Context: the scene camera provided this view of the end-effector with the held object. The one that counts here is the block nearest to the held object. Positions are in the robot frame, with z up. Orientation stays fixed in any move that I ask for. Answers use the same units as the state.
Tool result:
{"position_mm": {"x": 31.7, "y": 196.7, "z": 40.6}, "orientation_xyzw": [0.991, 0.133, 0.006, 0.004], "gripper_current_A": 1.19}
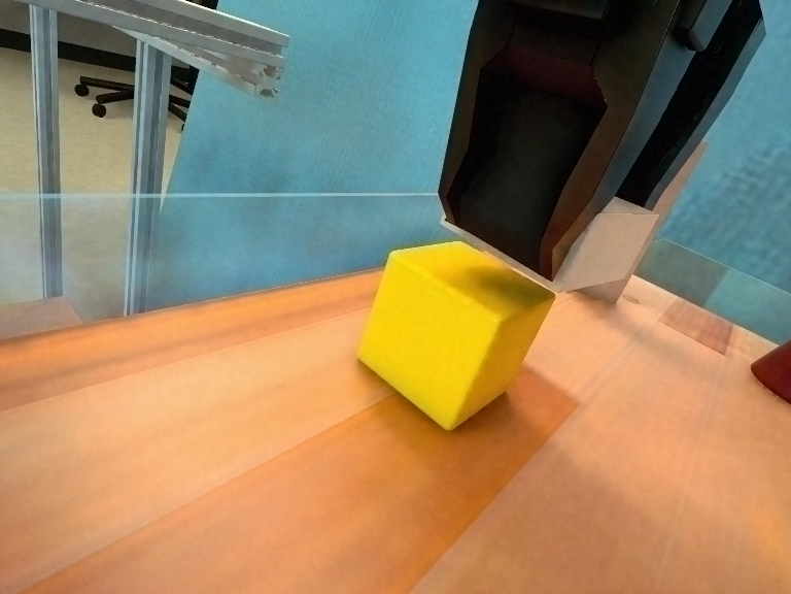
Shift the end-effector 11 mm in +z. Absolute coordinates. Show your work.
Now at {"x": 31.7, "y": 196.7, "z": 40.6}
Move by {"x": 0.0, "y": 0.0, "z": 11.0}
x: 31.7 + 0.0 = 31.7
y: 196.7 + 0.0 = 196.7
z: 40.6 + 11.0 = 51.6
=> {"x": 31.7, "y": 196.7, "z": 51.6}

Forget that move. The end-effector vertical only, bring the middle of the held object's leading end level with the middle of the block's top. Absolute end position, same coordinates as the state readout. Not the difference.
{"x": 31.7, "y": 196.7, "z": 31.0}
